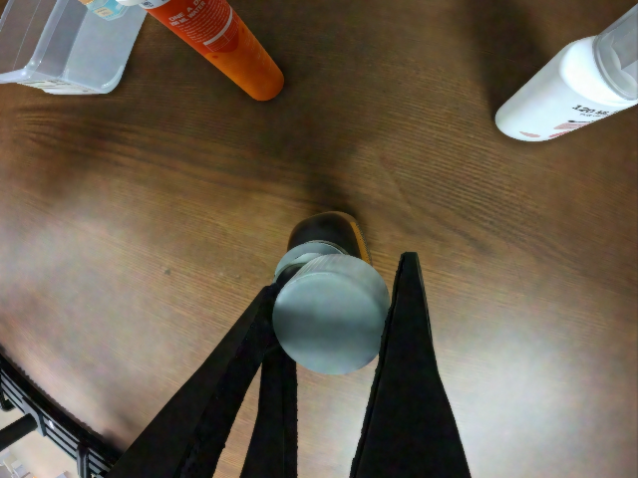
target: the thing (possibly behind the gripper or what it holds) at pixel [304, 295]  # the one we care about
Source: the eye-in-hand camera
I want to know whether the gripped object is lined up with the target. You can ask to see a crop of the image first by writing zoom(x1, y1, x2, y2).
zoom(220, 150, 460, 390)
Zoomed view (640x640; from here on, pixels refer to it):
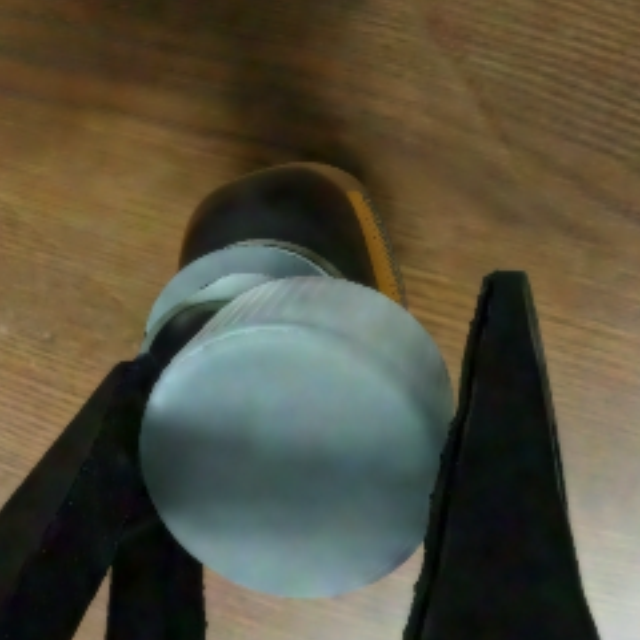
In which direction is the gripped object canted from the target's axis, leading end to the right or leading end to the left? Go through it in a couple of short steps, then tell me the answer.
Leading end at (317, 407)
10 mm back along its center line: (298, 445)
If it were straight, that would be at (304, 435)
The difference has a component of 5.9 px to the left
At about 10.1 px/mm, that's 5.9 / 10.1 = 0.6 mm
Its back end leans asin(0.6 / 10) = 3° that way, so its leading end points to the right
Answer: right
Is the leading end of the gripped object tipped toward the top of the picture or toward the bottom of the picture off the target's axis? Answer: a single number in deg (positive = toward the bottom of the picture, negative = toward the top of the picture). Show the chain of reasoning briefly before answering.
Leading end at (317, 407)
10 mm back along its center line: (298, 445)
If it were straight, that would be at (304, 435)
The difference has a component of 11.3 px toward the bottom of the picture
At about 9.57 px/mm, that's 11.3 / 9.57 = 1.2 mm
Its back end leans asin(1.2 / 10) = 7° that way, so its leading end points toward the top of the picture
Answer: -7
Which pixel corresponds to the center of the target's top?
(225, 385)
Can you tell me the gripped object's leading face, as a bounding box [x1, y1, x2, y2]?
[185, 275, 454, 526]
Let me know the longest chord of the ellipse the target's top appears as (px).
190
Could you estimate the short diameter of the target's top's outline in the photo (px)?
177
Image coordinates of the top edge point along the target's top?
(224, 290)
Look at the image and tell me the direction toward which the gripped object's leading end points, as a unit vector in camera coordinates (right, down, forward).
[0.24, -0.19, 0.95]
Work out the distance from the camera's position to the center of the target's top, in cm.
10.2 cm
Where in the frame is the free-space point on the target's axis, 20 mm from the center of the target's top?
(178, 436)
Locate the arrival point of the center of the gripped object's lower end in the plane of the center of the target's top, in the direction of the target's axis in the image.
(321, 397)
